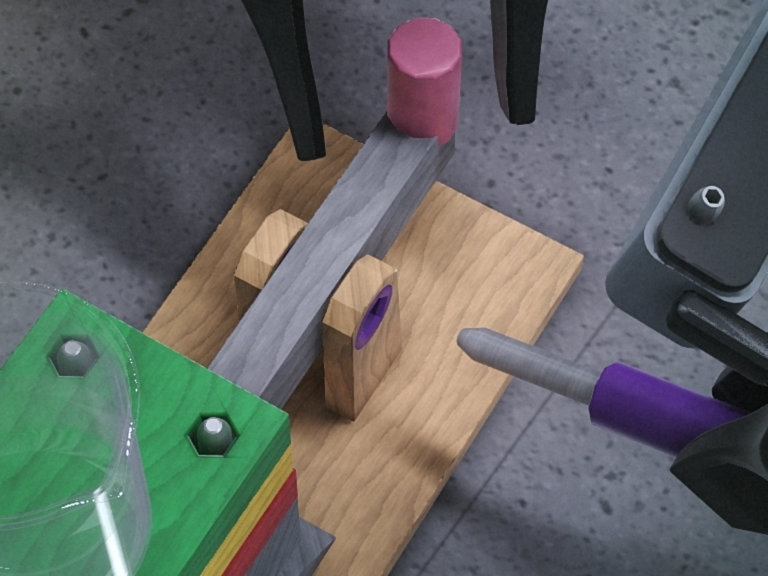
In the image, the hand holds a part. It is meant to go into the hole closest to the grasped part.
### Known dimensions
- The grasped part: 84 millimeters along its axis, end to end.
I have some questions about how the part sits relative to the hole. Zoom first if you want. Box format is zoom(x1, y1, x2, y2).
zoom(280, 170, 580, 470)
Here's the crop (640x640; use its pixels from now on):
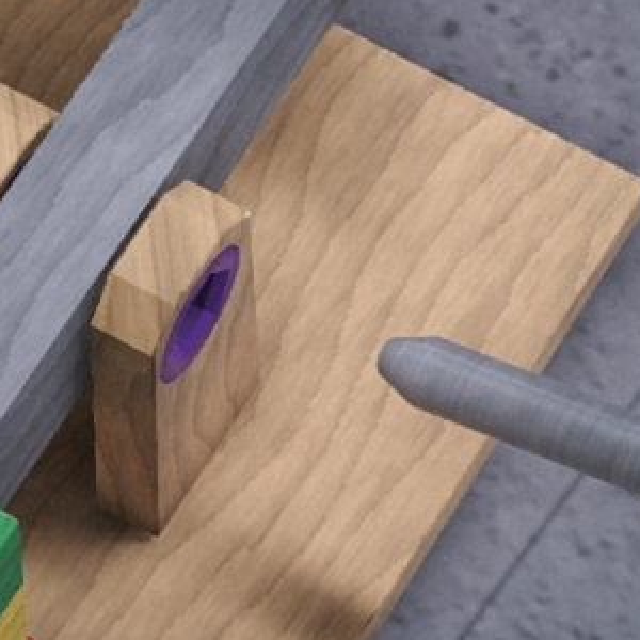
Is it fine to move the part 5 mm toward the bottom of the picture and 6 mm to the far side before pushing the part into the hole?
No. Tilt the part's rear end 6 degrees toward the bottom of the picture and 9 degrees to the far side, pivoting on its leading end. Then make that move, and slide it straight in.
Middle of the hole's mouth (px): [198, 312]
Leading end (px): [384, 355]
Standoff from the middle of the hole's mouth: 22 mm
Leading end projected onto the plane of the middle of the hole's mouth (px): [208, 262]
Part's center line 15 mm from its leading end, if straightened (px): [507, 420]
